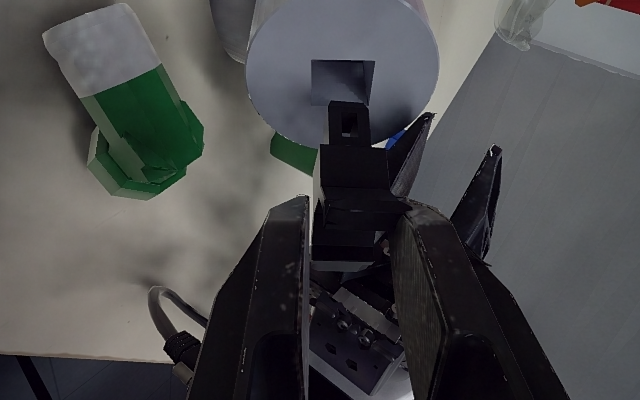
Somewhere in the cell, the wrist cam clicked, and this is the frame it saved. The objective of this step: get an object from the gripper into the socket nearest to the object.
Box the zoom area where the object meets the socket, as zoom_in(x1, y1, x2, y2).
zoom_in(180, 10, 450, 280)
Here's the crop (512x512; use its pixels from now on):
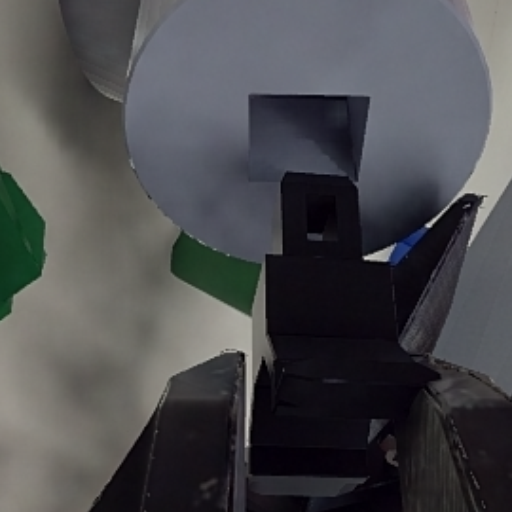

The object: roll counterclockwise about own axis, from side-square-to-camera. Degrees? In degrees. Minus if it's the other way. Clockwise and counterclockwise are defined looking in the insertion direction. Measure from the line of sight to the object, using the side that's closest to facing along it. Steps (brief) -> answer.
Across its leading end, its midline runs from (278, 186) to (346, 191)
Square to the camera, that would run from (278, 191) to (347, 186)
So it's rolled about 13° clockwise
Final answer: -13

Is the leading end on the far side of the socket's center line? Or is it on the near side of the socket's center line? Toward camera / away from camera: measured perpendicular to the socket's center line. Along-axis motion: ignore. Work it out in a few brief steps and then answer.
Leading end at (312, 189), socket at (305, 140)
Gap along the axis ≈ 10.0 mm
Pushed straight in, it lands at (310, 149)
Its miss has a component of 9.4 px to the far side
Scale that way ≈ 4.99 px/mm
Offset = 9.4 / 4.99 = 1.9 mm
Final answer: far side

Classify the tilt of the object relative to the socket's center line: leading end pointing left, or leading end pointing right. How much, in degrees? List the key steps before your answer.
Leading end at (312, 189)
30 mm back along its center line: (321, 357)
If it were straight, that would be at (322, 334)
The difference has a component of 2.8 px left
At about 7.23 px/mm, that's 2.8 / 7.23 = 0.4 mm
Its rear end leans asin(0.4 / 30) = 1° that way, so its leading end points right
Final answer: right, 1°

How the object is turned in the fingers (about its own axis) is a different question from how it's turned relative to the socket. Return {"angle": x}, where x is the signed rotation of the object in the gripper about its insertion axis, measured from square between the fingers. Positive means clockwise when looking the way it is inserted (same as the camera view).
{"angle": 7}

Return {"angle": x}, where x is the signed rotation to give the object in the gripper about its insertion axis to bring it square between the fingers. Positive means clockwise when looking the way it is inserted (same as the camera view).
{"angle": -7}

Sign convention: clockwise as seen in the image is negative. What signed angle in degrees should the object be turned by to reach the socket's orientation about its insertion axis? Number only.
6

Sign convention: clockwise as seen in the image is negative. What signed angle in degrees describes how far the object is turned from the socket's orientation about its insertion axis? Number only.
-6

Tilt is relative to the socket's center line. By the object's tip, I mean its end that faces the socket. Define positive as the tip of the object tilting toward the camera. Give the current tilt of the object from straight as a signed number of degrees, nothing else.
11

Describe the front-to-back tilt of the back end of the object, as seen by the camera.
Leaning away from the camera

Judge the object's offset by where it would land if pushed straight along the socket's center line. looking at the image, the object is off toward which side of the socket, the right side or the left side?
the right side

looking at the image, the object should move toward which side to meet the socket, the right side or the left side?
the left side
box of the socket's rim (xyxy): [247, 93, 370, 183]
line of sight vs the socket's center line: 37°
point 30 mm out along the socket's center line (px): (314, 271)
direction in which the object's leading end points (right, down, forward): [-0.01, -0.90, 0.44]
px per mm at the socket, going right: 6.1
